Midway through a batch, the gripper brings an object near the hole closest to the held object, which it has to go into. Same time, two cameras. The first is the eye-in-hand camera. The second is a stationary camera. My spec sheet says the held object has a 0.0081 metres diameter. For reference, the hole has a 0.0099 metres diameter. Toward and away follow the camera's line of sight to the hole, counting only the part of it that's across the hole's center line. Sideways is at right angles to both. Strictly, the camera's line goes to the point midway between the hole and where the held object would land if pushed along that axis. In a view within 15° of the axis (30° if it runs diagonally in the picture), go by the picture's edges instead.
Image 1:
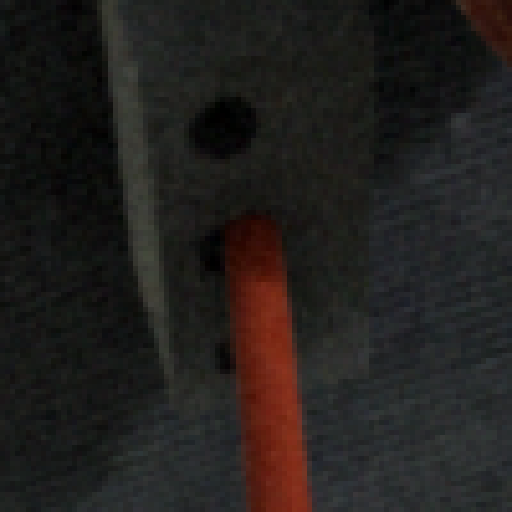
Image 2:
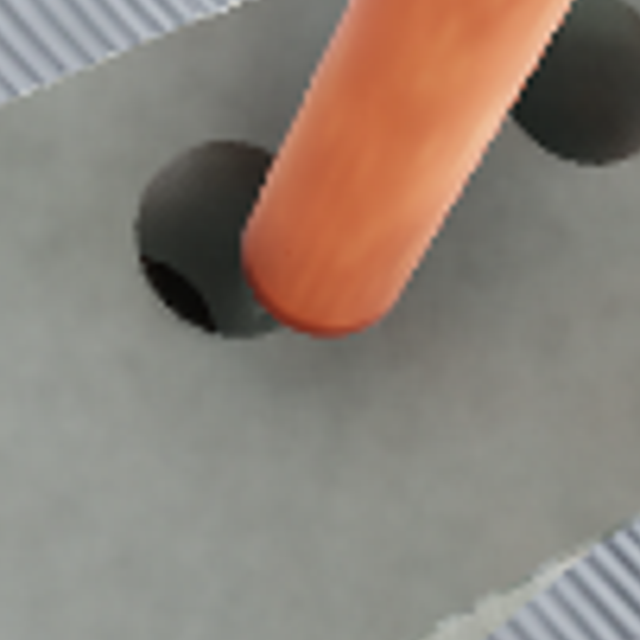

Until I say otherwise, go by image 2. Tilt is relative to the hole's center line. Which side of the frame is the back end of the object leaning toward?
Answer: Left
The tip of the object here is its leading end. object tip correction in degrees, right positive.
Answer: -5.0
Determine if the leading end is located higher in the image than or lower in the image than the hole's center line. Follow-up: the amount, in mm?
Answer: Lower, 1 mm
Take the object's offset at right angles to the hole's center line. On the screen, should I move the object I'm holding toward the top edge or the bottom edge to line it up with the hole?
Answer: top
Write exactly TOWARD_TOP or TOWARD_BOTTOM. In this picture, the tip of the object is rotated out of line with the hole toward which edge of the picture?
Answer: TOWARD_BOTTOM
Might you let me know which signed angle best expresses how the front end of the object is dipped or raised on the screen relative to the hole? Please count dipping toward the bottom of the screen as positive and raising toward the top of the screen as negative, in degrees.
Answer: +8.0°
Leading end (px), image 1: (251, 232)
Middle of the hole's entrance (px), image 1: (231, 249)
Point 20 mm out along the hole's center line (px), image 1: (262, 339)
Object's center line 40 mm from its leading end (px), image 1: (271, 432)
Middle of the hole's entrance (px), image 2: (233, 238)
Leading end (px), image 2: (319, 264)
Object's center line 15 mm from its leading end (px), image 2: (392, 124)
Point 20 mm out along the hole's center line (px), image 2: (363, 105)
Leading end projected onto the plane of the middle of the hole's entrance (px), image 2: (315, 268)
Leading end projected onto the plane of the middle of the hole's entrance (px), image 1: (250, 229)
